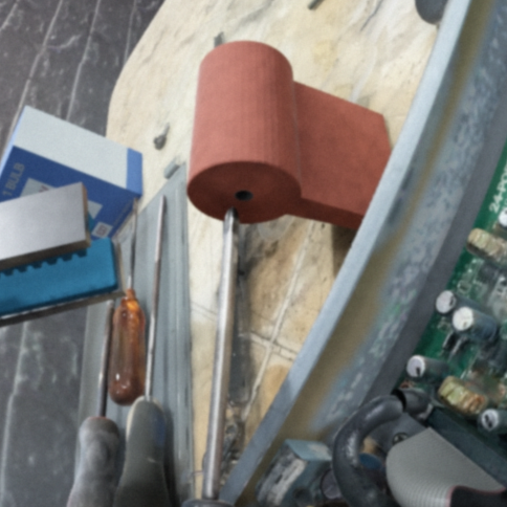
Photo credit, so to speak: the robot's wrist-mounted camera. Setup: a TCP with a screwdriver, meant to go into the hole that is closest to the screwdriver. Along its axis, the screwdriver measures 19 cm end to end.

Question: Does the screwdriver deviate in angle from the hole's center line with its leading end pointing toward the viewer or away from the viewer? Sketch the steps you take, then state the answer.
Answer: If it were straight, the screwdriver would be seen about 58° from end-on
It's seen about 62° from end-on
Its tail end leans 62 - 58 = 4° away from the viewer, so its leading end points toward the viewer
=> toward

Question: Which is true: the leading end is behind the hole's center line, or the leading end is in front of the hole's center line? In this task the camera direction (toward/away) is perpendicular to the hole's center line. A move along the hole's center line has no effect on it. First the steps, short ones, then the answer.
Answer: Leading end at [232, 207], hole at [243, 195]
Gap along the axis ≈ 3.0 mm
Pushed straight in, it lands at [233, 200]
Its miss has a component of 4.8 px away from the viewer
Scale that way ≈ 1.55 px/mm
Offset = 4.8 / 1.55 = 3.1 mm
=> behind

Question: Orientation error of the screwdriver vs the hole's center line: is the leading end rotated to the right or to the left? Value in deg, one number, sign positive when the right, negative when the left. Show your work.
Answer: Leading end at [232, 207]
50 mm back along its center line: [222, 347]
If it were straight, that would be at [227, 345]
The difference has a component of 4.3 px to the left
At about 3.22 px/mm, that's 4.3 / 3.22 = 1.3 mm
Its tail end leans asin(1.3 / 50) = 1° that way, so its leading end points to the right
=> 1

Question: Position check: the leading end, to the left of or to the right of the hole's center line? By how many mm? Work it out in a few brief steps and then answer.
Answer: Leading end at [232, 207], hole at [243, 195]
Gap along the axis ≈ 3.0 mm
Pushed straight in, it lands at [233, 200]
Its miss has a component of 10.6 px to the left
Scale that way ≈ 2.84 px/mm
Offset = 10.6 / 2.84 = 3.7 mm
=> 3.7 mm left

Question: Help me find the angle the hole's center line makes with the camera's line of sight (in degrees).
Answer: 57
